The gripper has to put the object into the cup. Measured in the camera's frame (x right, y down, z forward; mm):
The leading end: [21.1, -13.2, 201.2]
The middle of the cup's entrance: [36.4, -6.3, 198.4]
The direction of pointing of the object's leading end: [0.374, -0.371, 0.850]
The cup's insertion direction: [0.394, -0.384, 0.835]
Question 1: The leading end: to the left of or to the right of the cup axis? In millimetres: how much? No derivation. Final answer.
16 mm left
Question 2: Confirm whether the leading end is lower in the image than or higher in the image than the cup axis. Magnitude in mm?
5 mm higher
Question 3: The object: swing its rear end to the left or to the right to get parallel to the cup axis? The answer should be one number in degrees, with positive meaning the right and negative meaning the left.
-1
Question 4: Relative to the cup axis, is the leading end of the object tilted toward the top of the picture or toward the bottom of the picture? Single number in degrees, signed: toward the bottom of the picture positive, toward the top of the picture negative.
1
